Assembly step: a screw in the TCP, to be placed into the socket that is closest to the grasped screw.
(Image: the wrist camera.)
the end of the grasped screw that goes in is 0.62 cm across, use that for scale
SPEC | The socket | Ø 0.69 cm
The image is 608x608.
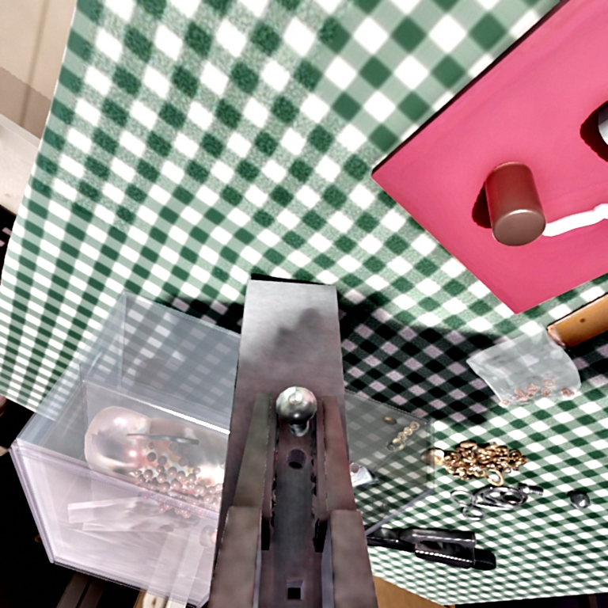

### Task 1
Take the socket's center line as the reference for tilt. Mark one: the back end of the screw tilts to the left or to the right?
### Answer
left

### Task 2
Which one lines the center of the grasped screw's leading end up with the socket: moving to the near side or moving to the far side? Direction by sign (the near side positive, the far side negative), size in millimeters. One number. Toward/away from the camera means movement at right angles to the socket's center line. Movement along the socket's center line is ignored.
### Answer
3

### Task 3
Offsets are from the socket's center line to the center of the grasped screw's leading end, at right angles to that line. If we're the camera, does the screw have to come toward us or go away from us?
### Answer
toward us
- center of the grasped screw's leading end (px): (299, 427)
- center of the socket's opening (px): (296, 458)
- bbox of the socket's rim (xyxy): [286, 449, 306, 468]
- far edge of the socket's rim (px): (298, 449)
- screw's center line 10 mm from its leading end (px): (296, 409)
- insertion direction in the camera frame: [-0.10, 0.69, 0.71]
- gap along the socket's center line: 15 mm
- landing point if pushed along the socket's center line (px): (295, 449)
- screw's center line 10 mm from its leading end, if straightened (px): (302, 410)
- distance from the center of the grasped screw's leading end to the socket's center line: 3 mm
